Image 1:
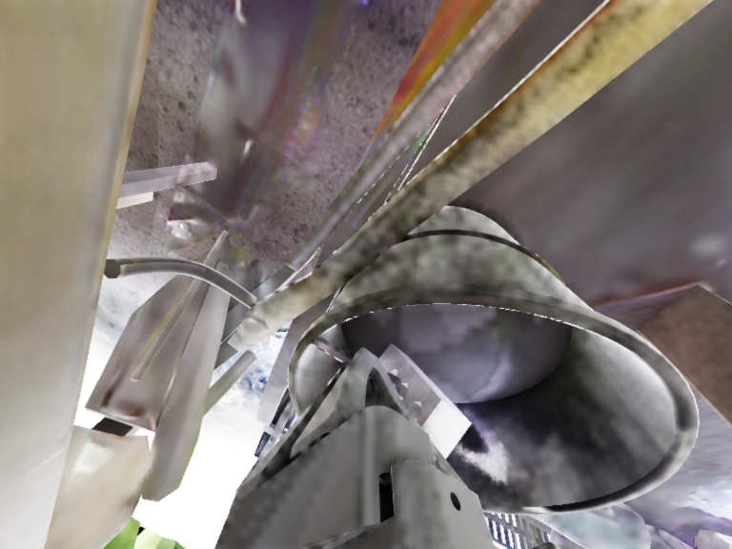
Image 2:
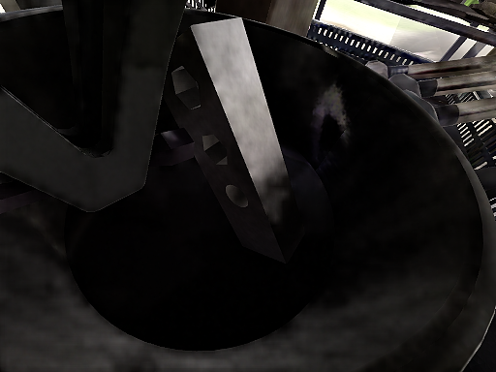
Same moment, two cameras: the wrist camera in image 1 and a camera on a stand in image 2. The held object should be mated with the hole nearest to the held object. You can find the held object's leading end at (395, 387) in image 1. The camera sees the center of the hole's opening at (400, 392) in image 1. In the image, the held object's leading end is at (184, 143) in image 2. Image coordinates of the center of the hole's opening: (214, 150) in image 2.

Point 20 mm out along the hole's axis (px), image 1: (377, 374)
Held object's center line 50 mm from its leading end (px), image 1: (330, 349)
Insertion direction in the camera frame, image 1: [0.76, 0.64, 0.14]
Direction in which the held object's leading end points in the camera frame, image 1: [0.74, 0.57, 0.35]
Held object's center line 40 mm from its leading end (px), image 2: (29, 189)
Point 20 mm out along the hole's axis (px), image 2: (174, 178)
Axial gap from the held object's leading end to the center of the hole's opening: 9.5 mm
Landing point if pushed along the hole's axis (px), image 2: (203, 132)
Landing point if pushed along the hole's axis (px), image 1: (406, 396)

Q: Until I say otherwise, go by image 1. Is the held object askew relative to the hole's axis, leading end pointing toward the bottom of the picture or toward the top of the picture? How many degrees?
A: Up, 5.7°

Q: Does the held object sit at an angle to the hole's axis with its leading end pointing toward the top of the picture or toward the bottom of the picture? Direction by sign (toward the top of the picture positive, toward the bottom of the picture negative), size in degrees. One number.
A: +5.7

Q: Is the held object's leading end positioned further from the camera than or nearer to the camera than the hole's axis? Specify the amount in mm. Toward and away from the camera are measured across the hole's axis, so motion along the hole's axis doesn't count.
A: Nearer, 8.0 mm

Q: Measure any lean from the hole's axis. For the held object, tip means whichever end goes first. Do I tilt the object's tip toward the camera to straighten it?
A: Yes.

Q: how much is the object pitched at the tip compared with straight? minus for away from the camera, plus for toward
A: -11.4°

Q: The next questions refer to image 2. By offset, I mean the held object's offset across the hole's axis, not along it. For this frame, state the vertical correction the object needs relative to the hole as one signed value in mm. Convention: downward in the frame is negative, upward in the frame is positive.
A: -8.0 mm

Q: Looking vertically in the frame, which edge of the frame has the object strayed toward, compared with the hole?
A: The top edge
